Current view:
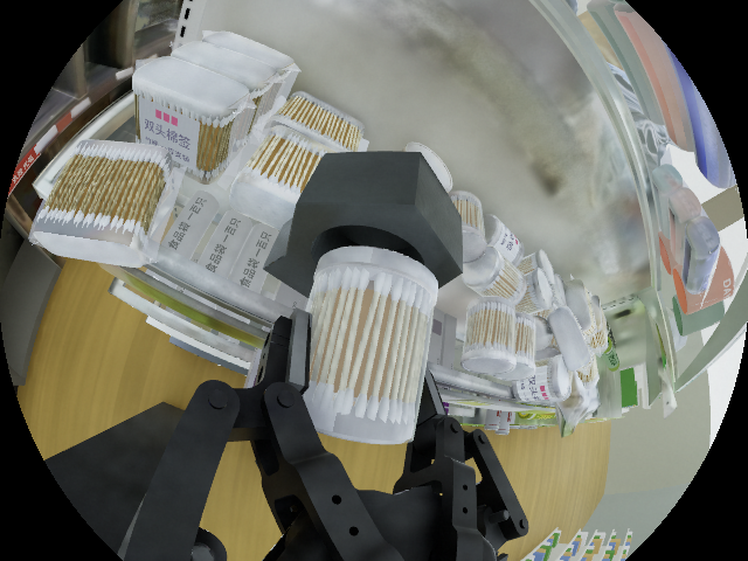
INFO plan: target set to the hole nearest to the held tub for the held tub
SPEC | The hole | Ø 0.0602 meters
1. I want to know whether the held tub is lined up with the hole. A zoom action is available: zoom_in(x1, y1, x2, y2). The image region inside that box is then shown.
zoom_in(200, 120, 560, 480)
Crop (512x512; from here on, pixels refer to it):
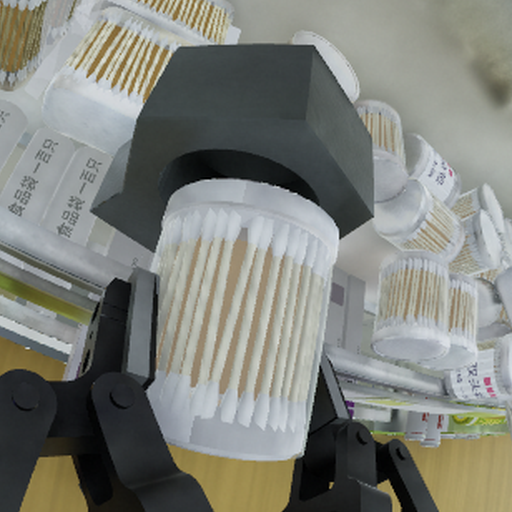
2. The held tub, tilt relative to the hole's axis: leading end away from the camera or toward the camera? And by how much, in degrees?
Toward, 5°
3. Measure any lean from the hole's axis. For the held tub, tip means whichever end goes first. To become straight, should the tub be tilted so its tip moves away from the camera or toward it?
It should be tilted so its tip moves away from the camera.
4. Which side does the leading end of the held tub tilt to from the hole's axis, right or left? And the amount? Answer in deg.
0°
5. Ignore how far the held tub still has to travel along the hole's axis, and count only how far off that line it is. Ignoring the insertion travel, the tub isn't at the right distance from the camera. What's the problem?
It's too close to the camera.
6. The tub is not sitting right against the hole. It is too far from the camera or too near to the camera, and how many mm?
Too near to the camera, by 2.9 mm.
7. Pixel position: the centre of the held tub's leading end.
(252, 226)
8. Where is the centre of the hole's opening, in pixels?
(237, 206)
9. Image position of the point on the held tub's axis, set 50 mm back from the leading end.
(220, 372)
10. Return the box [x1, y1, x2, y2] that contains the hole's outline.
[157, 149, 320, 246]
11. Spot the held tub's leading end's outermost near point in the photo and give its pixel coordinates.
(265, 181)
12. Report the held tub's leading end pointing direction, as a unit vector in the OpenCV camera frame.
[0.19, -0.88, 0.42]
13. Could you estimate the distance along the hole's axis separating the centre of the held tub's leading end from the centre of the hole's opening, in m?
0.0086 m
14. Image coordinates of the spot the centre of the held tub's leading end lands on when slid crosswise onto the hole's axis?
(232, 226)
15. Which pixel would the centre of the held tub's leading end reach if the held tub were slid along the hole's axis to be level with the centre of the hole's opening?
(256, 205)
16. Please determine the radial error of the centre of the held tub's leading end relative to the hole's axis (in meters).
0.0073 m
